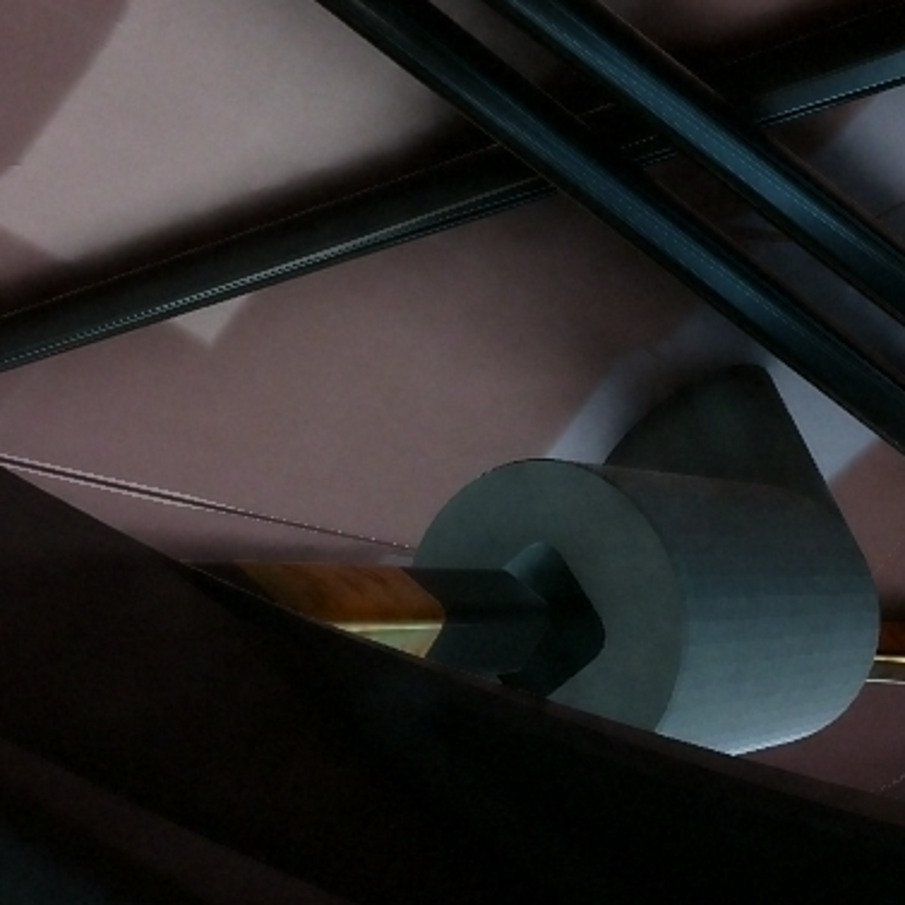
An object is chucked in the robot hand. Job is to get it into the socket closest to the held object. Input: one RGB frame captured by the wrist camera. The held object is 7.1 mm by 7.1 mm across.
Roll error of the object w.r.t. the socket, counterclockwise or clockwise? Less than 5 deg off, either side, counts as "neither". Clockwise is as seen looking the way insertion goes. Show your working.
Across its leading end, its midline runs from (488, 653) to (530, 586)
Matched to the socket, that would run from (479, 643) to (539, 596)
So it's rolled about 19° counterclockwise
Final answer: counterclockwise

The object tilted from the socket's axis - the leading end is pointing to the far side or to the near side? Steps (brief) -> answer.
If it were straight, the object would be seen about 33° from end-on
It's seen about 28° from end-on
Its back end leans 33 - 28 = 5° to the near side, so its leading end points to the far side
Final answer: far side
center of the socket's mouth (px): (533, 623)
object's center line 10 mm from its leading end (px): (450, 622)
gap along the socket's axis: 3.4 mm
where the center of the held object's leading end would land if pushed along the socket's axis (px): (530, 619)
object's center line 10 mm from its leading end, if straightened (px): (441, 623)
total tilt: 5 deg
